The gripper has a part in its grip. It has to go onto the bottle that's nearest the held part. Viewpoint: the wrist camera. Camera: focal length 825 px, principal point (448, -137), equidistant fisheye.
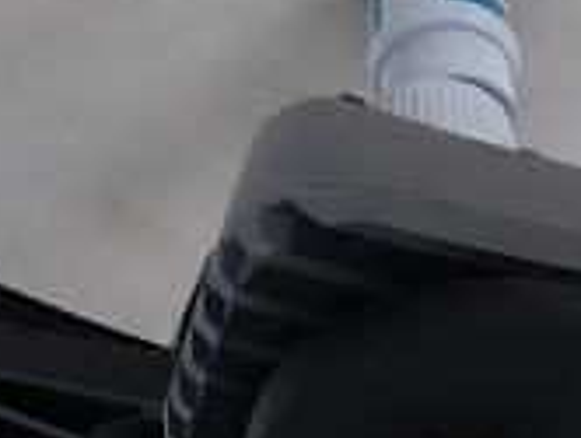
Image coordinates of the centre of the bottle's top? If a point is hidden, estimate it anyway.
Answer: (450, 126)
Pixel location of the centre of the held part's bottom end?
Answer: (432, 138)
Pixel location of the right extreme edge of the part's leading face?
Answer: (511, 130)
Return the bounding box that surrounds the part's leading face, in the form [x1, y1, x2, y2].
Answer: [353, 76, 510, 194]
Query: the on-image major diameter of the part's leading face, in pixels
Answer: 157 px
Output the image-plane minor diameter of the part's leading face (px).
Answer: 117 px
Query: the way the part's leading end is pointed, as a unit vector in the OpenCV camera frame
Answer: [-0.07, -0.37, 0.93]
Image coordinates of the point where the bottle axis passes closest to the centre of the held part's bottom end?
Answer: (451, 130)
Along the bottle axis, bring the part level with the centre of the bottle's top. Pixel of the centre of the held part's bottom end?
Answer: (432, 134)
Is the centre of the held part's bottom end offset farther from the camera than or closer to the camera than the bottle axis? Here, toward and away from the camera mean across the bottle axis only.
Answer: farther
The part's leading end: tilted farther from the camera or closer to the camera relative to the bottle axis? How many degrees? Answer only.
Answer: farther, 3°
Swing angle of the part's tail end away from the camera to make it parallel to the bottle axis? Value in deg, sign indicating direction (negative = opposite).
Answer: +3
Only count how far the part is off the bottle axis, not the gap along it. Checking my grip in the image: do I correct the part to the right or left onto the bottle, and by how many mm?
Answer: Right, 4.3 mm
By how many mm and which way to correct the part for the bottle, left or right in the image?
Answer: 4.3 mm right
